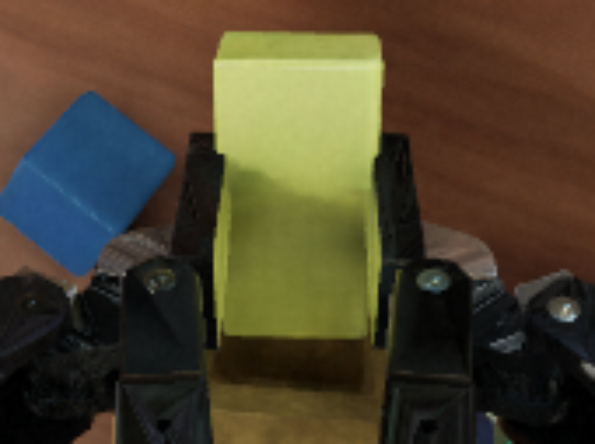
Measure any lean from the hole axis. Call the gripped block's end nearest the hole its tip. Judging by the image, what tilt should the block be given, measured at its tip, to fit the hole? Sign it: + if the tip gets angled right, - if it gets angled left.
-6°
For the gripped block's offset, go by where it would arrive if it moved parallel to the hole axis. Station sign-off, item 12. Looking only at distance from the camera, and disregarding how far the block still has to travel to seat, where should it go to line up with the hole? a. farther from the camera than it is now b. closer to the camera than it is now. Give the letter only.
b
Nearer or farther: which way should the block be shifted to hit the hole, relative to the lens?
Nearer
